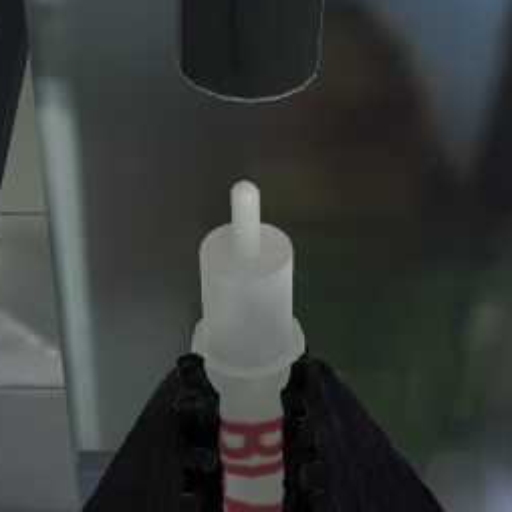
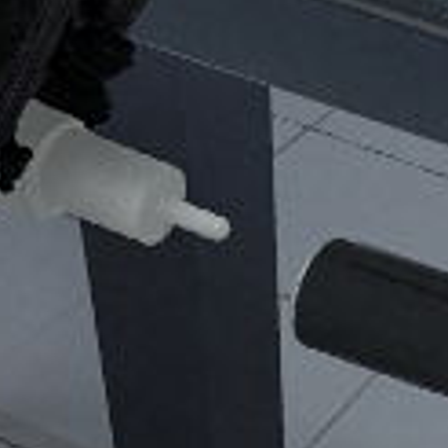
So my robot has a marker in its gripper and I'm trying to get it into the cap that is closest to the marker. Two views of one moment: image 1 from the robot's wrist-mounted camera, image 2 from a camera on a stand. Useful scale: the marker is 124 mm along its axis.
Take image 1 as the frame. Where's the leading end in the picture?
(244, 183)

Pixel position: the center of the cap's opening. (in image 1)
(247, 62)

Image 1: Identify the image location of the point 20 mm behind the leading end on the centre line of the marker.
(249, 369)

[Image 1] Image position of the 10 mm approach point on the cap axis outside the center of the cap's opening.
(242, 167)

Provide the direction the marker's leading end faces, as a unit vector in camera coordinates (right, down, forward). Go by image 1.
[-0.05, -0.82, -0.57]

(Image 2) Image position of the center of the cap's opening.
(320, 290)

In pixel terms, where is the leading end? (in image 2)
(228, 232)

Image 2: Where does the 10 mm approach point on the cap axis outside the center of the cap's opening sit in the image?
(223, 255)

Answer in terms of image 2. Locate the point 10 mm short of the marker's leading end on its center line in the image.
(127, 192)

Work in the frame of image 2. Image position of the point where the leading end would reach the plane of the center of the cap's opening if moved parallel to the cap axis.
(319, 266)

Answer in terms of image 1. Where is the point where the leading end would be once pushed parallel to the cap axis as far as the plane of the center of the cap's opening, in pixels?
(249, 84)

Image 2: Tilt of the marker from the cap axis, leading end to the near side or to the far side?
Far side

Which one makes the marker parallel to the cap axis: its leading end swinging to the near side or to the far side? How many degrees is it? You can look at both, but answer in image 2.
6° to the near side

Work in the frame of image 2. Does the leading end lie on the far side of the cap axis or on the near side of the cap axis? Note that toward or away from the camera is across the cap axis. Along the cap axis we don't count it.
Near side

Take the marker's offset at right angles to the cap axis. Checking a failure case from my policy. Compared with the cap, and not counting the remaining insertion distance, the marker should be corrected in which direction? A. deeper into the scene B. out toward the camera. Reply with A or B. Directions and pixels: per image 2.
A

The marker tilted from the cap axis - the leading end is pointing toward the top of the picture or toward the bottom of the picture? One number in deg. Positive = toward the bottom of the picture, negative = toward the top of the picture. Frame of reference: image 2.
+2

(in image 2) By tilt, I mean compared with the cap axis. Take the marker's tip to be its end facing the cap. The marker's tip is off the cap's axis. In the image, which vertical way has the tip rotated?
Down

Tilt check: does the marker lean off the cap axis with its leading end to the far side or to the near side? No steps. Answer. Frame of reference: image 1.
Far side

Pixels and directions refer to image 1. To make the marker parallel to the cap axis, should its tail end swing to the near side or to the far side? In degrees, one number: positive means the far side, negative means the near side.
+5
